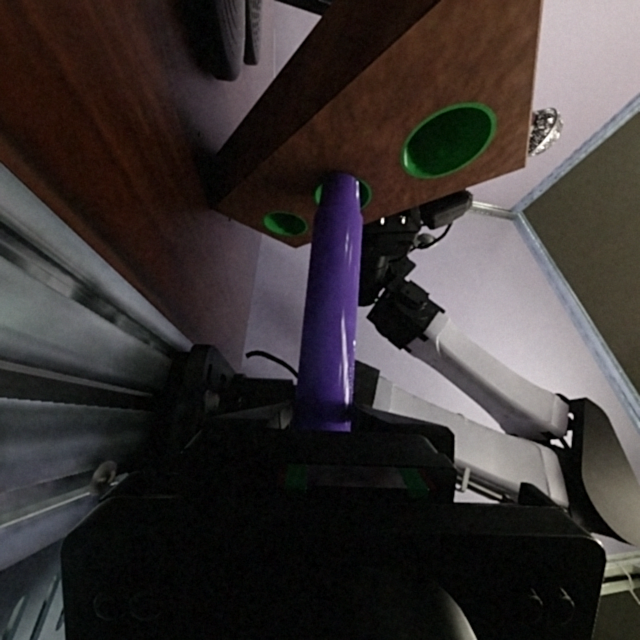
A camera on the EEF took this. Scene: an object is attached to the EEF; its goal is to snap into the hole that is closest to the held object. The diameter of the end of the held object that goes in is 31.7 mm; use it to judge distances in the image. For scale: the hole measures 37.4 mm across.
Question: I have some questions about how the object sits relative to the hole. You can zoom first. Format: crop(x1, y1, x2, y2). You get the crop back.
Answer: crop(200, 80, 510, 390)
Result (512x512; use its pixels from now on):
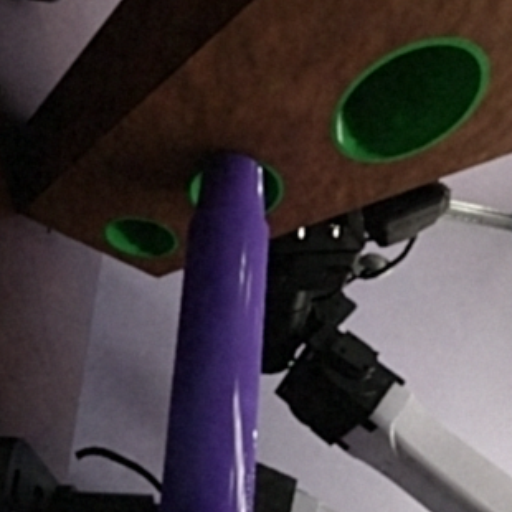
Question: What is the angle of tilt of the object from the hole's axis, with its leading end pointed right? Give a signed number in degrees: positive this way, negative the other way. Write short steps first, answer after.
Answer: Leading end at (232, 175)
50 mm back along its center line: (222, 298)
If it were straight, that would be at (224, 298)
The difference has a component of 2.5 px left
At about 2.6 px/mm, that's 2.5 / 2.6 = 1.0 mm
Its tail end leans asin(1.0 / 50) = 1° that way, so its leading end points right
Final answer: 1
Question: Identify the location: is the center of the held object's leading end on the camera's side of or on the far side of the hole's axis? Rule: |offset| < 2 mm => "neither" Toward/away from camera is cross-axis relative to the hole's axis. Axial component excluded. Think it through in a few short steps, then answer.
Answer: Leading end at (232, 175), hole at (234, 193)
Gap along the axis ≈ 0.9 mm
Pushed straight in, it lands at (232, 173)
Its miss has a component of 20.2 px towards the camera
Scale that way ≈ 1.69 px/mm
Offset = 20.2 / 1.69 = 12.0 mm
Final answer: camera's side
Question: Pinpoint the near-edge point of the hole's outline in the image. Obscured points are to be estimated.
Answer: (236, 160)
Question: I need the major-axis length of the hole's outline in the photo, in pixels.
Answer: 88 px
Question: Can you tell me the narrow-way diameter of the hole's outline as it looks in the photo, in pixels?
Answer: 59 px
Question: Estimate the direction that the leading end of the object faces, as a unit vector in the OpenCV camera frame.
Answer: [0.08, -0.99, 0.07]
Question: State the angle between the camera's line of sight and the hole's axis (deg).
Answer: 55 deg
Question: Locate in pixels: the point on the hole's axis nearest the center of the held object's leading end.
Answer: (234, 195)
